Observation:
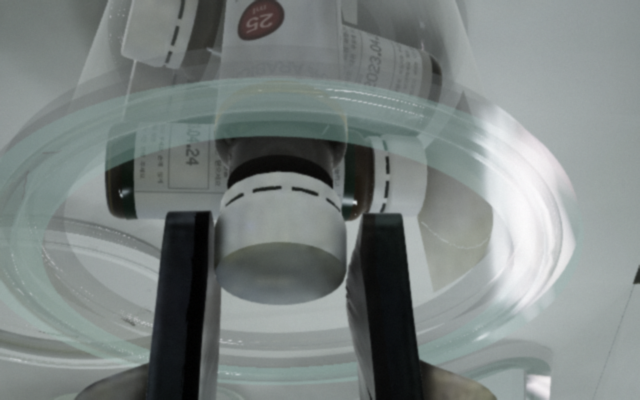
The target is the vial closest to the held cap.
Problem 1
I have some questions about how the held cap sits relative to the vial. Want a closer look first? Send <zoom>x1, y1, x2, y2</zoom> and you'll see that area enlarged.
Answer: <zoom>180, 100, 400, 320</zoom>
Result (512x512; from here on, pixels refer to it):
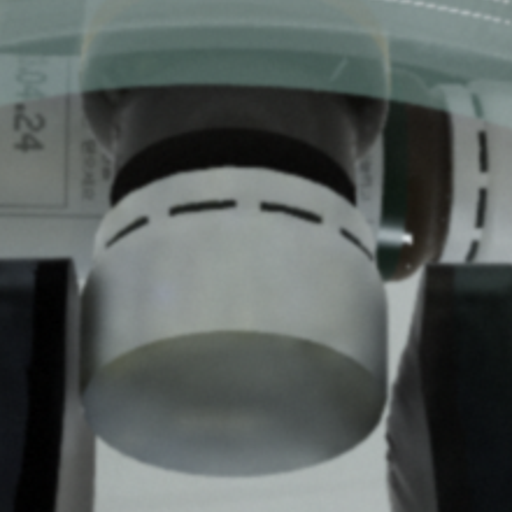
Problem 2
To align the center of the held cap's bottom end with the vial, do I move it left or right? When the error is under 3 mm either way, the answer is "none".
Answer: none
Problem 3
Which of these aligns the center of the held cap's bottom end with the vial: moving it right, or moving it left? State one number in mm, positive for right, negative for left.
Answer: 0
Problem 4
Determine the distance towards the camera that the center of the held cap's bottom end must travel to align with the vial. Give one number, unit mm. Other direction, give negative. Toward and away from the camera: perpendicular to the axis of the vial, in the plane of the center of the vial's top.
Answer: 2
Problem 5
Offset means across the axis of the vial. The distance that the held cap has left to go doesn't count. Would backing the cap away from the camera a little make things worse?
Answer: Yes
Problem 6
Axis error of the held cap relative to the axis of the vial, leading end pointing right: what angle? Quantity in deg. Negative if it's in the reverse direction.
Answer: 0
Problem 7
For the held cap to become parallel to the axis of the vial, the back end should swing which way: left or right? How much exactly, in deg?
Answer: 0°
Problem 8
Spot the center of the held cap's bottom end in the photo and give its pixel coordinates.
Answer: [235, 251]
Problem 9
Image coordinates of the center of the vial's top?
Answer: [233, 204]
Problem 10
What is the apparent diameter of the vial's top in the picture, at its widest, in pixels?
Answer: 245 px
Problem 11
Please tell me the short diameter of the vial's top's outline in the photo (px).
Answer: 143 px
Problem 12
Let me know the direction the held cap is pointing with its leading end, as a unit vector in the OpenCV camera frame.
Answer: [-0.03, -0.82, 0.58]
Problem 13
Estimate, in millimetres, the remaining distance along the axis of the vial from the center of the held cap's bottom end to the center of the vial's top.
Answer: 3 mm
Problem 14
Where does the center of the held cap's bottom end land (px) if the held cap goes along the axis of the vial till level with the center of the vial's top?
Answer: [235, 217]
